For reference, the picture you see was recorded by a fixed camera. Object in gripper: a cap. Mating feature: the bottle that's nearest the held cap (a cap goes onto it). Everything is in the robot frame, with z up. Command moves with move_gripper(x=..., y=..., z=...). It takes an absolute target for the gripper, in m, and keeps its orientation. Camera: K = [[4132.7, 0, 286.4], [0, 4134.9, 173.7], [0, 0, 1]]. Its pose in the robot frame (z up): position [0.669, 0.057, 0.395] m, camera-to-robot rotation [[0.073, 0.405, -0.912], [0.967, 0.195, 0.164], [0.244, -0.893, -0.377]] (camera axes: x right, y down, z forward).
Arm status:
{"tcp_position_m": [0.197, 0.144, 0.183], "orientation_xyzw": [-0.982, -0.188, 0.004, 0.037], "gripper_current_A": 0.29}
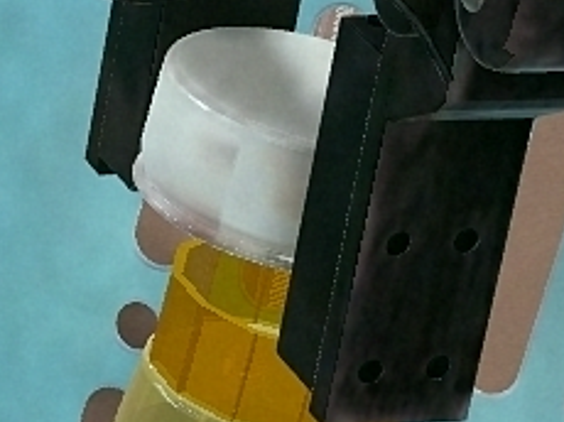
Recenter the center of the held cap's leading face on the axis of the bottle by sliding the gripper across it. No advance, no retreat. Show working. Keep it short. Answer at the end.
Now at [0.197, 0.144, 0.183]
Move by [0.005, 0.004, 0.000]
x: 0.197 + 0.005 = 0.202
y: 0.144 + 0.004 = 0.148
z: 0.183 + 0.000 = 0.183
Answer: move_gripper(x=0.202, y=0.148, z=0.183)
